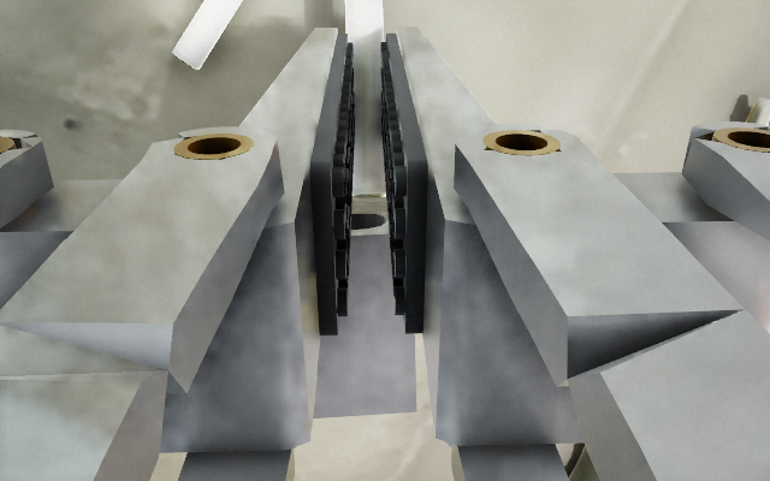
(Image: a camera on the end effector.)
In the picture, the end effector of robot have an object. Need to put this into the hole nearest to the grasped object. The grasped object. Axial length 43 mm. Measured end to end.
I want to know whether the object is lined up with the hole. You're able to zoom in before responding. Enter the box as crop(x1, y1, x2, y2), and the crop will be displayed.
crop(220, 30, 460, 270)
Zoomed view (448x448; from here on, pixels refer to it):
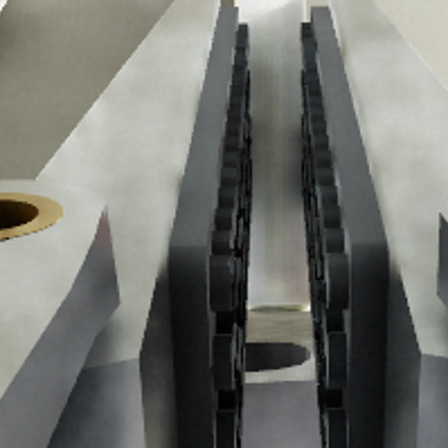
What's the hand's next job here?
Tilt the object's tail end 21° toward the camera, pivoting on its leading end. Shift the object 3.8 mm left and 7.2 mm toward the camera. Then push it straight in.
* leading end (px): [280, 309]
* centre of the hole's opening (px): [246, 357]
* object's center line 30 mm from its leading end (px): [271, 42]
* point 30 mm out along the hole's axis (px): [230, 60]
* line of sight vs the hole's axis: 74°
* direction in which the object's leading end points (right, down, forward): [0.03, 1.00, -0.07]
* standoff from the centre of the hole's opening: 3.2 mm
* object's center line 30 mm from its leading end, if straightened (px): [266, 24]
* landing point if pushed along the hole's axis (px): [281, 337]
